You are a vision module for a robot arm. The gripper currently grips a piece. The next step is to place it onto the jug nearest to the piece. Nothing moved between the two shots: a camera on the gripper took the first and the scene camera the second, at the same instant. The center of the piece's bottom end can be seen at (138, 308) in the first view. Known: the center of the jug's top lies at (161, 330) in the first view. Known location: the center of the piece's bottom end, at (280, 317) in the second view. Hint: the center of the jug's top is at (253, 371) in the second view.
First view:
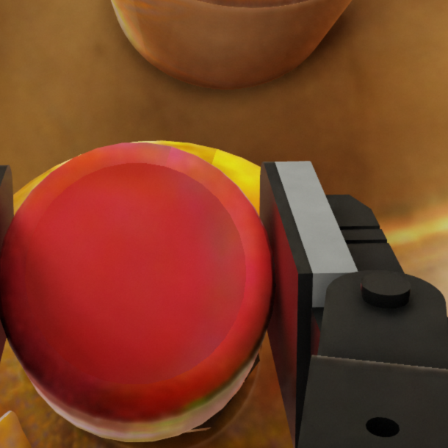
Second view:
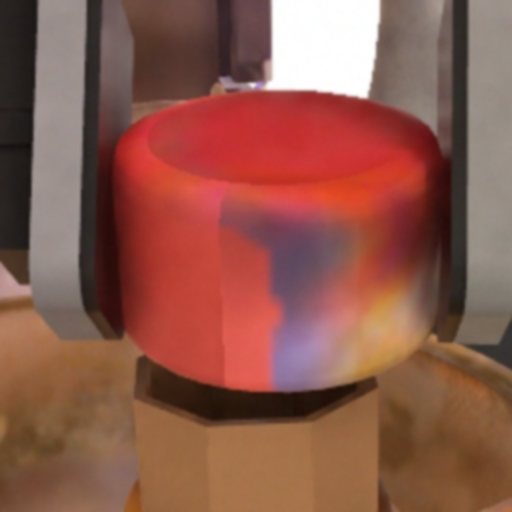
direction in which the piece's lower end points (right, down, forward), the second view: [0.01, 0.85, 0.53]
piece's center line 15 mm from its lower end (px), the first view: (136, 281)
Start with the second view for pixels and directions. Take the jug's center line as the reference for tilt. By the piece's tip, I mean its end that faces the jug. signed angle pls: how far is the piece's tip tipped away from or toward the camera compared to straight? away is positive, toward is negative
+6°
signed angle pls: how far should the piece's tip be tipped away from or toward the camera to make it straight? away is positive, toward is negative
-6°
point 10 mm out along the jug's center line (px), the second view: (251, 292)
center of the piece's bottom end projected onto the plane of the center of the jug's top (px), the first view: (138, 315)
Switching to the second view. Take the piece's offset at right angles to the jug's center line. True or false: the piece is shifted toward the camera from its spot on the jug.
True
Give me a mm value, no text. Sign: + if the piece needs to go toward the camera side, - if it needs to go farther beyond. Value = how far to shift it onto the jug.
-2.5
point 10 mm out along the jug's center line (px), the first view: (162, 322)
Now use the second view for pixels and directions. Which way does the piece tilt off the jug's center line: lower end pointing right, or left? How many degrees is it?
0°
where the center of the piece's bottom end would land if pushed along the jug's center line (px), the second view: (281, 379)
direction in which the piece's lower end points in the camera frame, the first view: [-0.01, 0.50, 0.87]
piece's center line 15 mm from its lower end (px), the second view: (278, 195)
